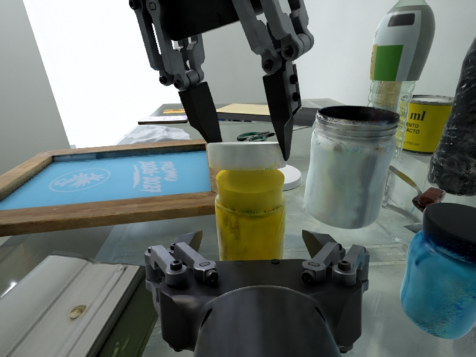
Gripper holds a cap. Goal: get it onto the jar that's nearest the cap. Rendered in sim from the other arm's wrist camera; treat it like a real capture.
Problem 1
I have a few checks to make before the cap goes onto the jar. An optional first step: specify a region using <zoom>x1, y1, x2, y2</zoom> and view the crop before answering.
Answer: <zoom>160, 100, 300, 240</zoom>
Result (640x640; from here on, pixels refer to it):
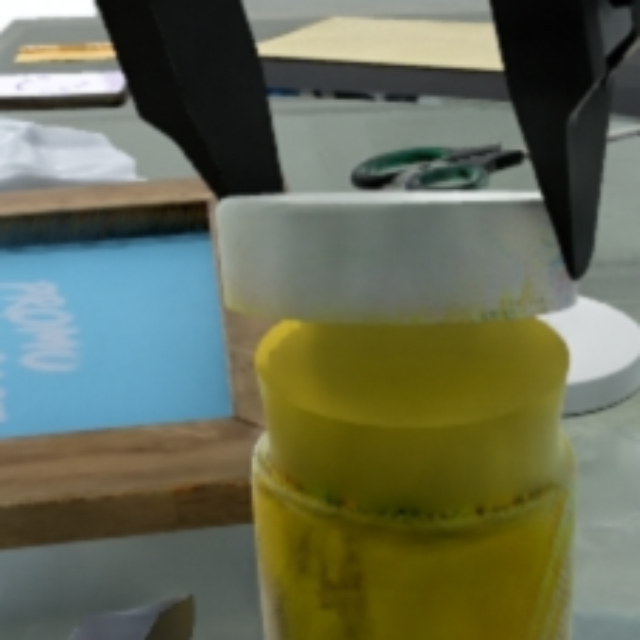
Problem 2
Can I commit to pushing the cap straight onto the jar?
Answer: No. Swing the cap's tail end 16° toward the camera, pivoting on its leading end. Shift the cap 1.9 mm right and 4.0 mm away from the camera. Then push it straight on.
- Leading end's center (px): (399, 300)
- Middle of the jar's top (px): (411, 351)
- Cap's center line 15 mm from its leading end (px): (399, 208)
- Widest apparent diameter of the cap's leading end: 351 px
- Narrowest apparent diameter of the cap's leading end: 43 px
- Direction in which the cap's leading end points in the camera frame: [0.01, 0.99, 0.17]
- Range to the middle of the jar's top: 19.9 cm
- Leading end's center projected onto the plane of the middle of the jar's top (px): (400, 361)
